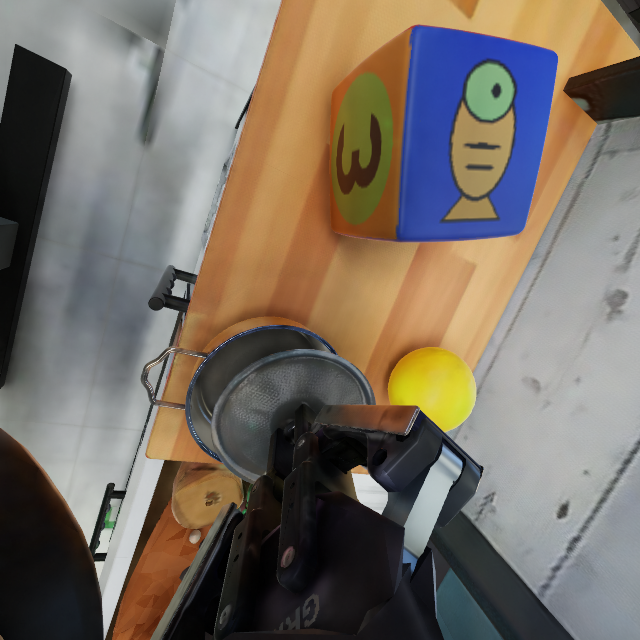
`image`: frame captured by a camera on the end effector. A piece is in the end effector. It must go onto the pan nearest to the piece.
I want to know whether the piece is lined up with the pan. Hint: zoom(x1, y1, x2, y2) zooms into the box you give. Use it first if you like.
zoom(110, 190, 490, 570)
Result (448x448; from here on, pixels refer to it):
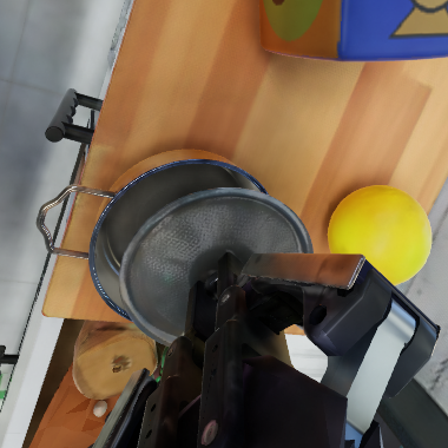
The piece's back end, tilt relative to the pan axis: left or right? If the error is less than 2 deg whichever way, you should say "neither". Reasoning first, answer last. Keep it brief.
Leading end at (220, 274)
10 mm back along its center line: (223, 286)
If it were straight, that would be at (226, 286)
The difference has a component of 2.9 px left
At about 2.09 px/mm, that's 2.9 / 2.09 = 1.4 mm
Its back end leans asin(1.4 / 10) = 8° that way, so its leading end points right
=> Left
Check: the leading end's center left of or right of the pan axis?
Right
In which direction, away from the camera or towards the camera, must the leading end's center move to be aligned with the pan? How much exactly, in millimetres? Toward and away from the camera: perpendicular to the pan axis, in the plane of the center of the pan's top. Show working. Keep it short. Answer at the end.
Leading end at (220, 274), pan at (191, 249)
Gap along the axis ≈ 11.5 mm
Pushed straight on, it lands at (214, 261)
Its miss has a component of 20.6 px away from the camera
Scale that way ≈ 1.57 px/mm
Offset = 20.6 / 1.57 = 13.1 mm
=> Towards, 13.1 mm
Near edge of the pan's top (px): (154, 167)
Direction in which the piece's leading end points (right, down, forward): [-0.21, -0.34, 0.92]
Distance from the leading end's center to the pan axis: 15.6 mm
